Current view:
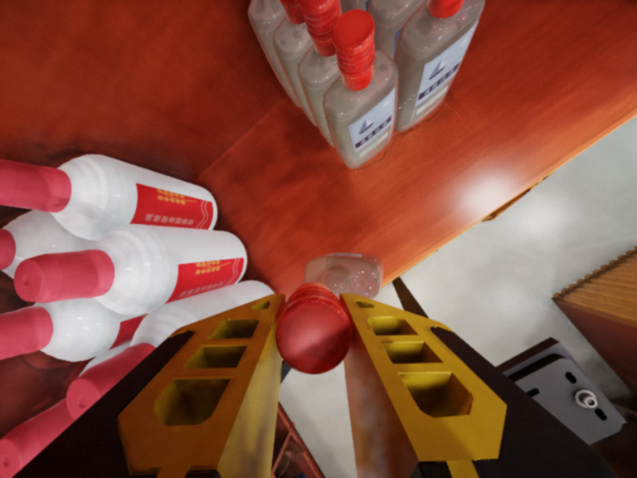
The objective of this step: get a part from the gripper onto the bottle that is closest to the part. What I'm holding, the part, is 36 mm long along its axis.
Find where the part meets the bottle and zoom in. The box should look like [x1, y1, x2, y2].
[220, 230, 370, 380]
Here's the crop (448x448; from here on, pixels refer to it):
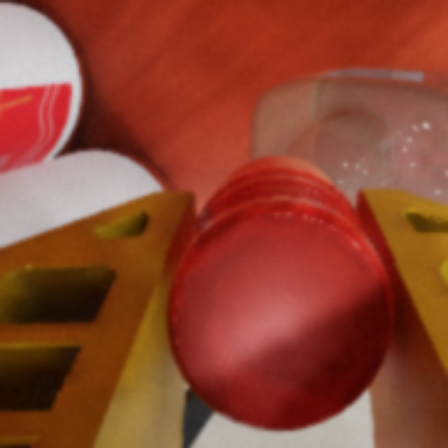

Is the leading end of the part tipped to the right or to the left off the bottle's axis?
Left

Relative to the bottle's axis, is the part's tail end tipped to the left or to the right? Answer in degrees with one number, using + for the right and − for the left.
+16

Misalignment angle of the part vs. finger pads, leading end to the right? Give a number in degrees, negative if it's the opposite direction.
0

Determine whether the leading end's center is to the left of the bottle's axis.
Yes

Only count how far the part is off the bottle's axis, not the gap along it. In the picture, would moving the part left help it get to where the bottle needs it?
No

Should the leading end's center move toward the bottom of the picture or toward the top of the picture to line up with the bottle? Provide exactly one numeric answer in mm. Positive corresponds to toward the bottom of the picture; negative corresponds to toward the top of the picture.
-1.9

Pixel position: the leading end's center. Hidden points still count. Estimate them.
(276, 225)

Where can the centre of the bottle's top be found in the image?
(327, 174)

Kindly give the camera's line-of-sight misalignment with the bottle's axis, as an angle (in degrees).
15

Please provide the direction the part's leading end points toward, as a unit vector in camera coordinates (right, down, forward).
[-0.03, 0.03, 1.00]

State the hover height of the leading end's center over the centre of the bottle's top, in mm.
30.9

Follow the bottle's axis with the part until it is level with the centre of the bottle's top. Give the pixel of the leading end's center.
(319, 184)

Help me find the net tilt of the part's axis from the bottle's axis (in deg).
16
